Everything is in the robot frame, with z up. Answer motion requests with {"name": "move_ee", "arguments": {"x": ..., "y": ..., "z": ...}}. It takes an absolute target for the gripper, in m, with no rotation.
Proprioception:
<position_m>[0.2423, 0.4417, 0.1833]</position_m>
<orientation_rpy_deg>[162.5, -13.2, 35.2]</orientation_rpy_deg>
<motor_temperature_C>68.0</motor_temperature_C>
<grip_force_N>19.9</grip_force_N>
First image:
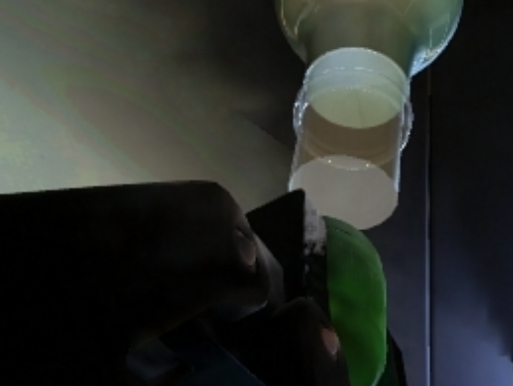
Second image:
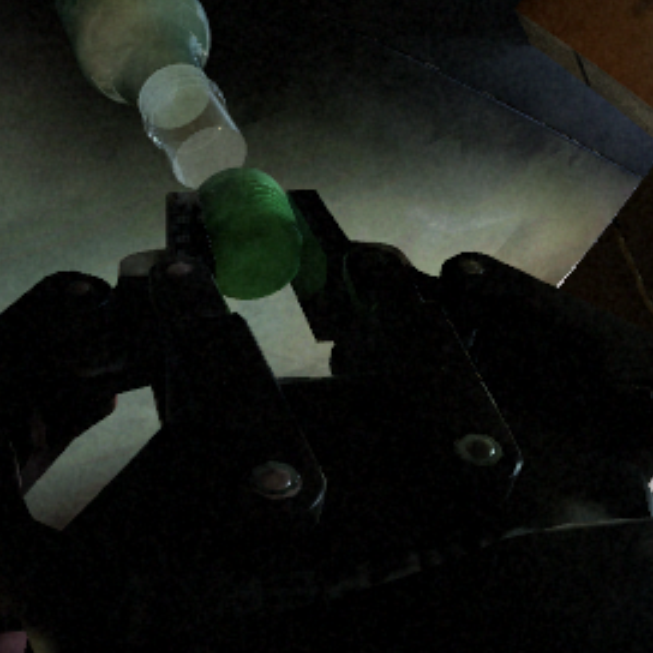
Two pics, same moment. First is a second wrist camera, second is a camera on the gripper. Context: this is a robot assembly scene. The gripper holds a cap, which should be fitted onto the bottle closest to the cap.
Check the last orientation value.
[162.5, -13.2, 35.2]
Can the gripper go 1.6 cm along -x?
{"name": "move_ee", "arguments": {"x": 0.2263, "y": 0.4417, "z": 0.1833}}
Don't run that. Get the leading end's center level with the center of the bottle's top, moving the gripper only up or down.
{"name": "move_ee", "arguments": {"x": 0.2423, "y": 0.4417, "z": 0.1683}}
